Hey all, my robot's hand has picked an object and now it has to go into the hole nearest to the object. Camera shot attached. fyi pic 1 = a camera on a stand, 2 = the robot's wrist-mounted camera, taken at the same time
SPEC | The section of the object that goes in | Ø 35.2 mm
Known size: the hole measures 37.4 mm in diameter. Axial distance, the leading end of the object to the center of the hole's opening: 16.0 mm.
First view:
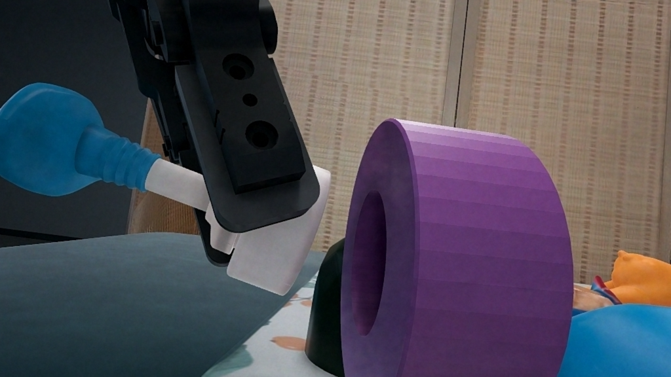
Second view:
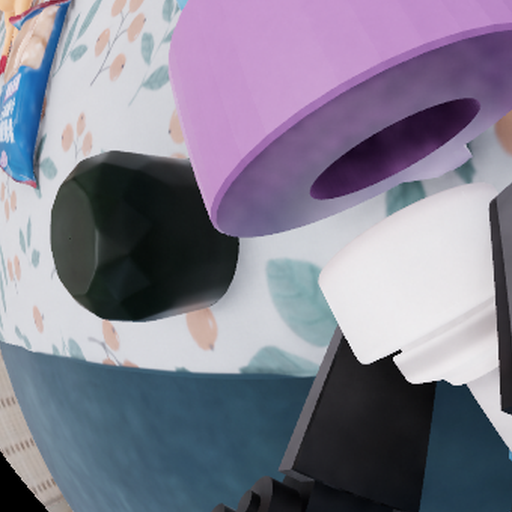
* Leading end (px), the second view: (410, 241)
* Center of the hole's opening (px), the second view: (397, 153)
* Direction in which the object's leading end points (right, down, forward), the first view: [0.91, 0.37, 0.17]
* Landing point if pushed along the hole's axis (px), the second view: (367, 163)
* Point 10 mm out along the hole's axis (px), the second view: (422, 198)
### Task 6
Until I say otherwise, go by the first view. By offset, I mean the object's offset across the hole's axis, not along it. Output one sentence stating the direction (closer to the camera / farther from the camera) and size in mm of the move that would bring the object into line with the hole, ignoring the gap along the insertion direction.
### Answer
Move it 4.6 mm closer to the camera.
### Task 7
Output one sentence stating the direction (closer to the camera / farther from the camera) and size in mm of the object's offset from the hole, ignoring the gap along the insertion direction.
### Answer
The object is 4.6 mm farther from the camera.
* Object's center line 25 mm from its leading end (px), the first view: (216, 198)
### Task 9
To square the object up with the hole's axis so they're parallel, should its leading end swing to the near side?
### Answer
Yes
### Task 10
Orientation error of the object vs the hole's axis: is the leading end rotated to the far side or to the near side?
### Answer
Far side
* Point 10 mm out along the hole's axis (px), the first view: (328, 256)
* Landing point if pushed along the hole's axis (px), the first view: (364, 237)
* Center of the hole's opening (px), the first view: (366, 259)
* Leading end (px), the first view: (306, 231)
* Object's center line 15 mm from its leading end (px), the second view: (453, 314)
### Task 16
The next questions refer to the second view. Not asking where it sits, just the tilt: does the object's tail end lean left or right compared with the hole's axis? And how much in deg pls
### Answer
1 degree right
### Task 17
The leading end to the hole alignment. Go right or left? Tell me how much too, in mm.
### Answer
5.9 mm right
